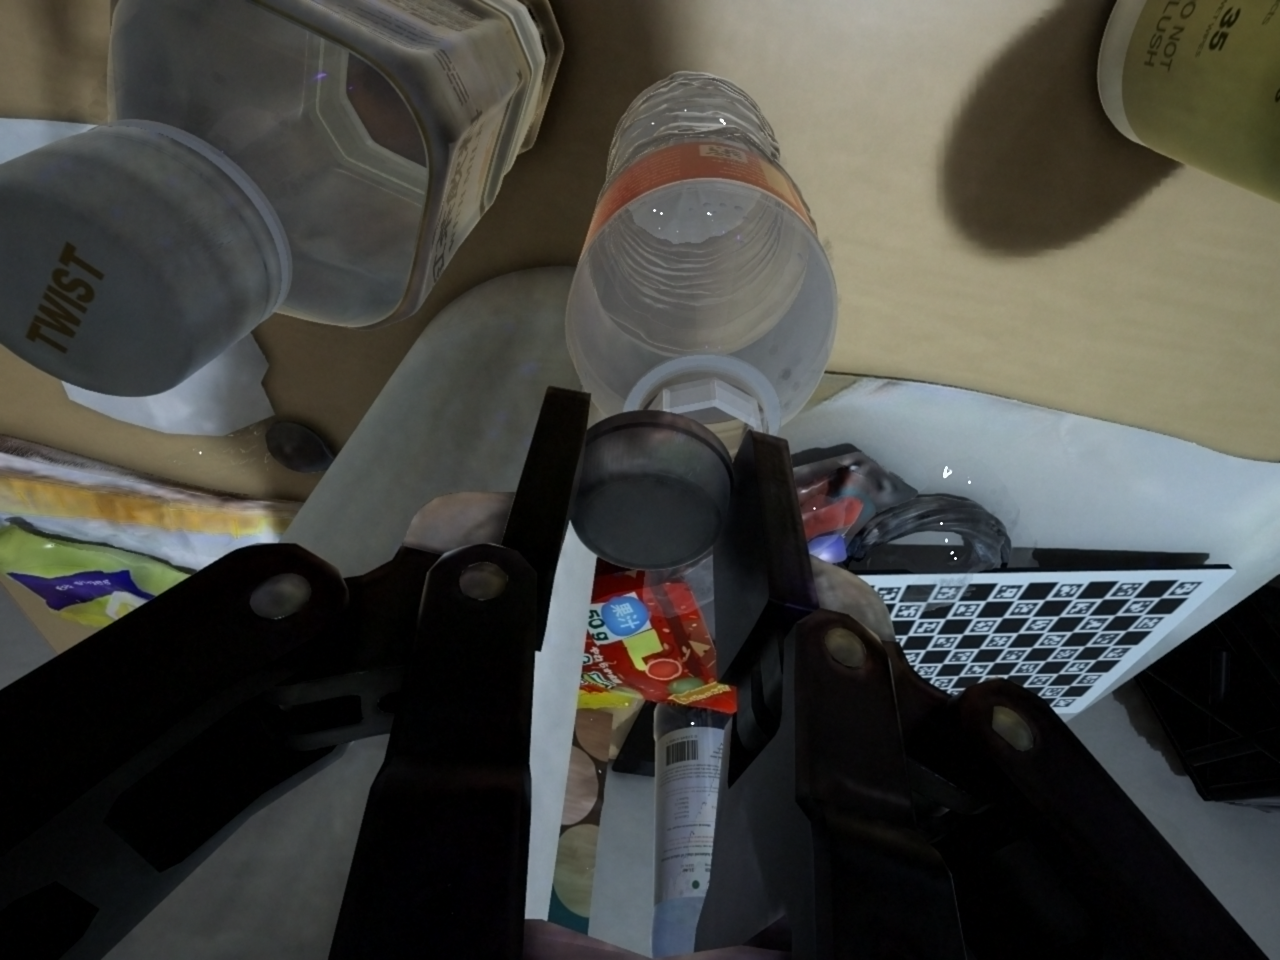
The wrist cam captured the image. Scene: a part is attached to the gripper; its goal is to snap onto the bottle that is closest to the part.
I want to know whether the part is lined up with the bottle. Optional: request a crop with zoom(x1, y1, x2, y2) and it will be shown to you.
zoom(420, 290, 850, 720)
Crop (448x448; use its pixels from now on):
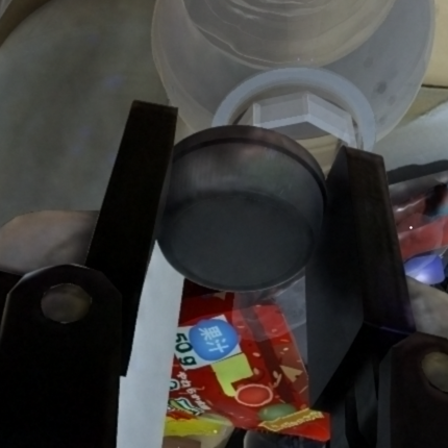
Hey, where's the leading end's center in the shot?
x=239, y=194
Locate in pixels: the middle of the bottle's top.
x=293, y=171
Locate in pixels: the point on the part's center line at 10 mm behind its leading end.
x=236, y=238
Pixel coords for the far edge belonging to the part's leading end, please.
x=242, y=251
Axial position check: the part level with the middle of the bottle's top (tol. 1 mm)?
No
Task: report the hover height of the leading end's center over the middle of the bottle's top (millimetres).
6.5 mm
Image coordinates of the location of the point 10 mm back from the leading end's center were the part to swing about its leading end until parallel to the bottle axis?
x=237, y=235
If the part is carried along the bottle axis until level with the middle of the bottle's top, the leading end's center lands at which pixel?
x=241, y=170
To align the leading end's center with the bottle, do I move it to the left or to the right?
Right
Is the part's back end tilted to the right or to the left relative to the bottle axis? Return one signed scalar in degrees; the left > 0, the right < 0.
1
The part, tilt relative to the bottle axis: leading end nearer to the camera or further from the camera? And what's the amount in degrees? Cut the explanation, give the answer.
Nearer, 3°
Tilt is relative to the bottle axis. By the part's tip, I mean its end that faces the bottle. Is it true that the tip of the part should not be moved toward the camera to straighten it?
Yes
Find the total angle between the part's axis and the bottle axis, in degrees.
3°
